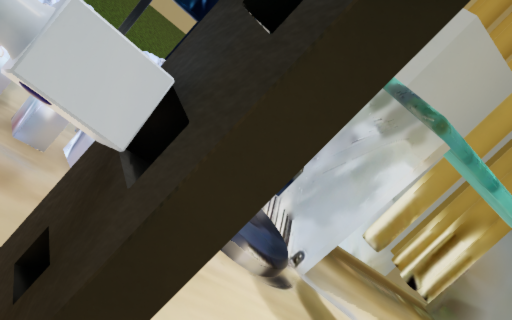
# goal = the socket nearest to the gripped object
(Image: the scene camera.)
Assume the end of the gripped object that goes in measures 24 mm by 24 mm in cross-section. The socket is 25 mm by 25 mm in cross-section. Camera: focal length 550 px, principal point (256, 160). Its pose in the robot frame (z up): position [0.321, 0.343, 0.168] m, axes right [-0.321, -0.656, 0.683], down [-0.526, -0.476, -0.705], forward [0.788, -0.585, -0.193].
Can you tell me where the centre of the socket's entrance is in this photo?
(150, 133)
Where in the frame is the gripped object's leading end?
(136, 113)
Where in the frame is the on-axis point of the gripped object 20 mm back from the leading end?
(76, 67)
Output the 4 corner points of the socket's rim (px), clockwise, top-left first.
(171, 81), (190, 122), (127, 190), (116, 142)
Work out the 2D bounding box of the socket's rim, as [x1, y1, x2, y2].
[116, 81, 190, 190]
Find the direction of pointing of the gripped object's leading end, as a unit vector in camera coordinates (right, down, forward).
[0.67, 0.56, 0.48]
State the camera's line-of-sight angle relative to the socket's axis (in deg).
65
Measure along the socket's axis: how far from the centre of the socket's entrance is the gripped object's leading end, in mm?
5.0 mm
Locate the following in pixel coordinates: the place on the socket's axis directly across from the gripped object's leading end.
(136, 124)
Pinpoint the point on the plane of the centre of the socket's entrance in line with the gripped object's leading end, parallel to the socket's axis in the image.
(149, 122)
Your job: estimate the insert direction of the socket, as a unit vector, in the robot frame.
[0.00, -1.00, 0.00]
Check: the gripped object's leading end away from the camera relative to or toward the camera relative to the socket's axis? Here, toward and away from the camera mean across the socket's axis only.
Away
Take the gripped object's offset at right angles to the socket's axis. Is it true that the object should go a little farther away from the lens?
No
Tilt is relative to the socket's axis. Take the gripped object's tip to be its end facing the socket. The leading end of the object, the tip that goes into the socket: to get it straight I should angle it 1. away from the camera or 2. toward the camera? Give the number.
1
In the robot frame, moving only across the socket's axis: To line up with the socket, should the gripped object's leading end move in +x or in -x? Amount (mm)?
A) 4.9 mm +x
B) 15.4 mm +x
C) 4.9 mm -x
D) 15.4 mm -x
C
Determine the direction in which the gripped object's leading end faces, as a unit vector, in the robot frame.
[-0.13, -0.99, -0.03]
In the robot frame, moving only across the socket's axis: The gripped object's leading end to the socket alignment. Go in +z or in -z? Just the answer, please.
-z
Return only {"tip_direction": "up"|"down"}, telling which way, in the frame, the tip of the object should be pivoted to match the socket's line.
{"tip_direction": "up"}
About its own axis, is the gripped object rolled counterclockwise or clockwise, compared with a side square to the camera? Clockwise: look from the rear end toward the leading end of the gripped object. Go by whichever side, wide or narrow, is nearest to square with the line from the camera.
Counterclockwise
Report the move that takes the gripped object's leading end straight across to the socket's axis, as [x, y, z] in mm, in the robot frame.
[-4.9, 0.0, -1.0]
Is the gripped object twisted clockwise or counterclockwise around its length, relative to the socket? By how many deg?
24° counterclockwise
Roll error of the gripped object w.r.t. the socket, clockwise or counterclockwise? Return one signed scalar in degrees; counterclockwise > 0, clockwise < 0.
24
